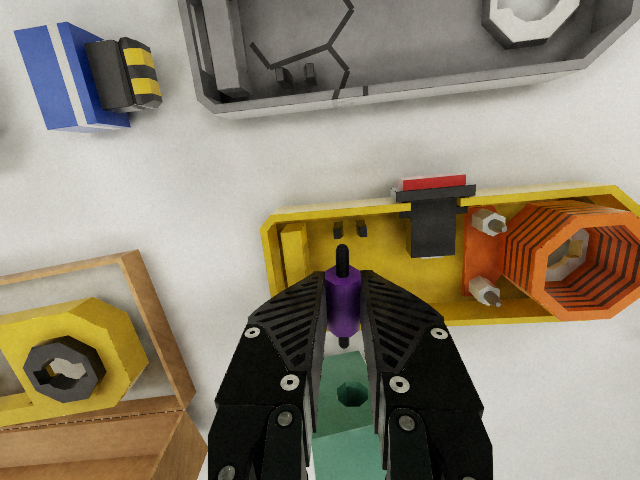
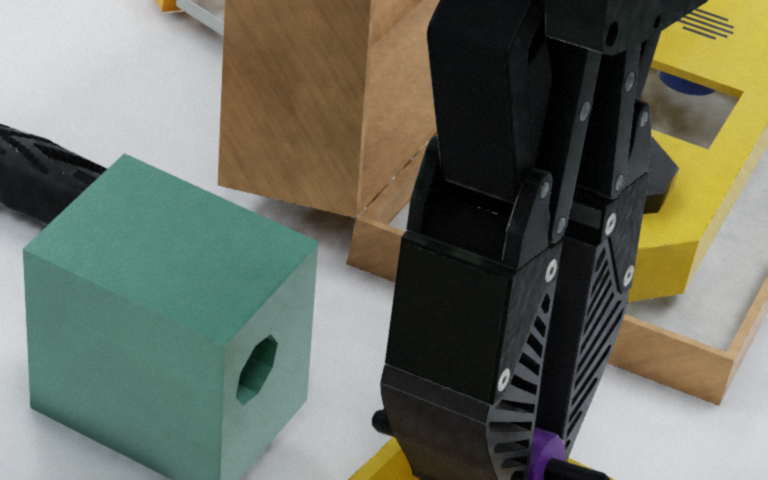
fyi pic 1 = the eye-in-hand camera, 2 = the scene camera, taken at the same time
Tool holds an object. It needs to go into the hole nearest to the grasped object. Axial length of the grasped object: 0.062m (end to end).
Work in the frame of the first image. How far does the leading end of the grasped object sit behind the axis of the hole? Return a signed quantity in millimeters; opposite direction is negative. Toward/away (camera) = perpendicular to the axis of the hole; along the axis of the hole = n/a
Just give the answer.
-0.4
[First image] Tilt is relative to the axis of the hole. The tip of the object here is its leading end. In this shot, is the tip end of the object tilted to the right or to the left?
It's tilted to the left.
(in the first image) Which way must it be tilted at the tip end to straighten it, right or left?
right
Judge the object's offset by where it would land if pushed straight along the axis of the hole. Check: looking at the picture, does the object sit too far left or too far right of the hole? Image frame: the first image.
Too far left
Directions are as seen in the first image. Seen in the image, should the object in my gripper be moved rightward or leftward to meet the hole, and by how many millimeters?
Rightward, 2.4 mm
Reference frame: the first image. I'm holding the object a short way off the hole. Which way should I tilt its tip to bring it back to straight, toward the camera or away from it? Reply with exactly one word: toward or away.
toward
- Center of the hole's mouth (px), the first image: (352, 393)
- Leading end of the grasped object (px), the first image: (344, 345)
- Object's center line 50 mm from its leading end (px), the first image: (342, 268)
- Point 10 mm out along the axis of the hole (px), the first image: (351, 379)
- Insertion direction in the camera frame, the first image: [0.09, 0.96, 0.28]
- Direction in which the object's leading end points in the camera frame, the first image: [0.05, 0.88, 0.48]
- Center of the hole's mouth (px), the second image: (256, 369)
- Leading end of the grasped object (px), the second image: (375, 418)
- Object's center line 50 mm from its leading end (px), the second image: (561, 473)
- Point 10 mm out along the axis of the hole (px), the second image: (291, 386)
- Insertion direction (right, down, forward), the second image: [-0.86, -0.39, 0.32]
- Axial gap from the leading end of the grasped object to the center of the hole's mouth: 32.1 mm
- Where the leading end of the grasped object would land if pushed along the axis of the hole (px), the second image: (262, 364)
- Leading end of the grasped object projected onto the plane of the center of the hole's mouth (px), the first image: (348, 394)
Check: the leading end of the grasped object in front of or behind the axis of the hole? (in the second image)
Behind
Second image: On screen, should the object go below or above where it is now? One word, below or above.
below
